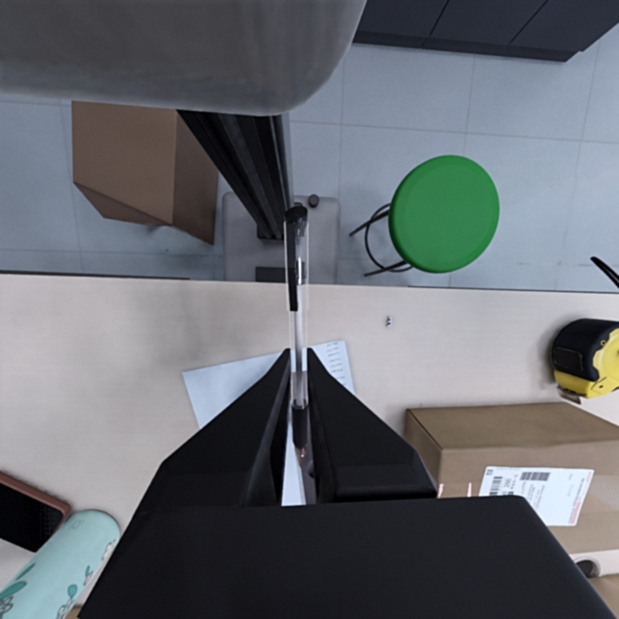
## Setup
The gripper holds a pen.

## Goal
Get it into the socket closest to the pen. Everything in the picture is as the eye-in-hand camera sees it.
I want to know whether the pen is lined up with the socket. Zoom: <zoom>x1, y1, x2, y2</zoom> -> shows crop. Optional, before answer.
<zoom>260, 410, 360, 510</zoom>
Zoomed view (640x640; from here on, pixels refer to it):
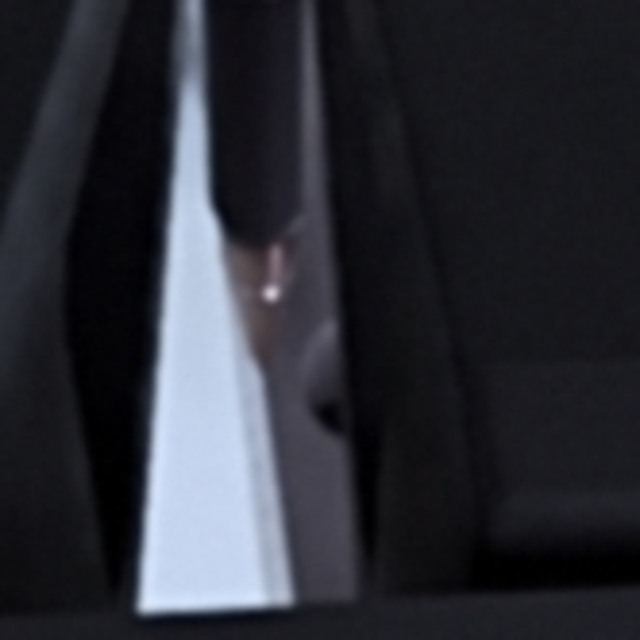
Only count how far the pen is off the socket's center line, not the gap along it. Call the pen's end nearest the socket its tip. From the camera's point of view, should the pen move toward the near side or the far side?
Toward the far side.
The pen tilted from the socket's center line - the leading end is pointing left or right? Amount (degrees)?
3° right
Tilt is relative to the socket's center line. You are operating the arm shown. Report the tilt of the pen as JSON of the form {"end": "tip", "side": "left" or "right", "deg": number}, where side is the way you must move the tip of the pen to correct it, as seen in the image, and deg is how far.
{"end": "tip", "side": "left", "deg": 3}
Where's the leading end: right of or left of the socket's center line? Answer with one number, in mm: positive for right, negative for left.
-9.9
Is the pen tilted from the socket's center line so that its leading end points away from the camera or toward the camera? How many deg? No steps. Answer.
13° toward
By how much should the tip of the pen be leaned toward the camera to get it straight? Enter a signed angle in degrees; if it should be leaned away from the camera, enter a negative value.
-13°
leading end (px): (261, 371)
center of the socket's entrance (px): (352, 375)
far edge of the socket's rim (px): (353, 315)
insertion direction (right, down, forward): [-0.03, 0.88, 0.47]
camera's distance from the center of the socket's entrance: 17.5 cm
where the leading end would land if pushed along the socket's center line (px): (261, 377)
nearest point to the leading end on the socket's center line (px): (353, 369)
